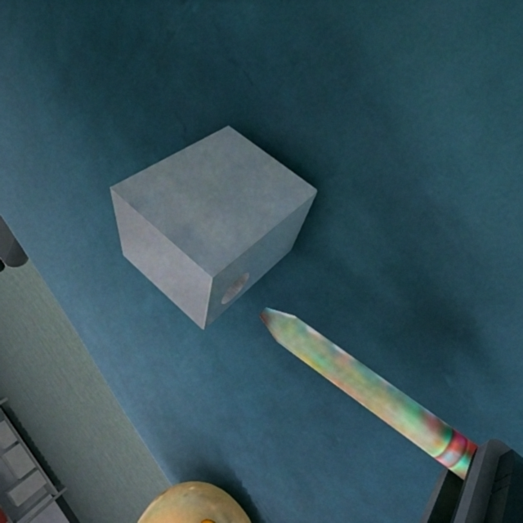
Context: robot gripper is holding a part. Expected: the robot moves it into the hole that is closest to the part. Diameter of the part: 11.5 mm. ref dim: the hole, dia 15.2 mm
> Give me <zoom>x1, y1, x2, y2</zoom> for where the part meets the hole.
<zoom>210, 220, 370, 380</zoom>
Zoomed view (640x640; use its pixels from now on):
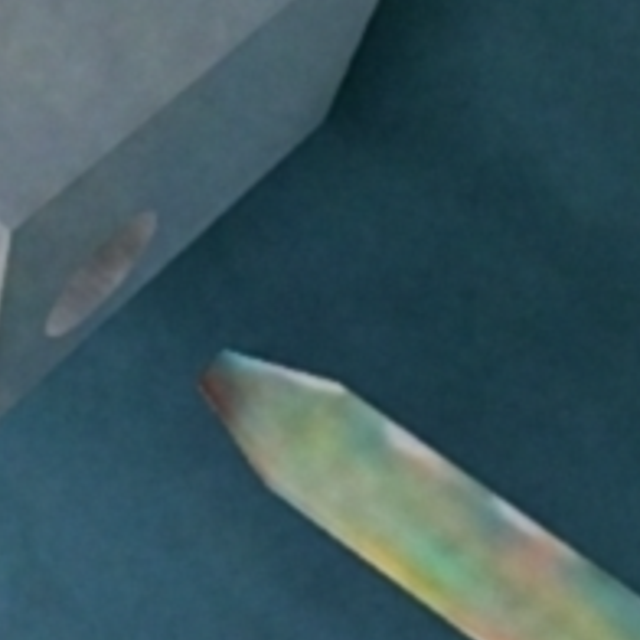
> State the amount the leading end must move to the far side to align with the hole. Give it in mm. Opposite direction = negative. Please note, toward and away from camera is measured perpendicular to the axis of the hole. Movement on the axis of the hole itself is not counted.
-4.5
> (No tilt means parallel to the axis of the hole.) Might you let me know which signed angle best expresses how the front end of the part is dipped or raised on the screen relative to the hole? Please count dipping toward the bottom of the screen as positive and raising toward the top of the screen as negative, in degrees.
+5.0°
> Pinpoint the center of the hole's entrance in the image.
(102, 274)
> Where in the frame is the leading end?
(210, 367)
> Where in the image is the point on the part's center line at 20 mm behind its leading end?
(385, 494)
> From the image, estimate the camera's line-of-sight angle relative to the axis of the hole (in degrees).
75.6
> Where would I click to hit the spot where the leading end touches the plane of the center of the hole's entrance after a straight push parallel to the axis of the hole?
(111, 281)
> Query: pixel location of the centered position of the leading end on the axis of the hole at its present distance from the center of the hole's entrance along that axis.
(204, 362)
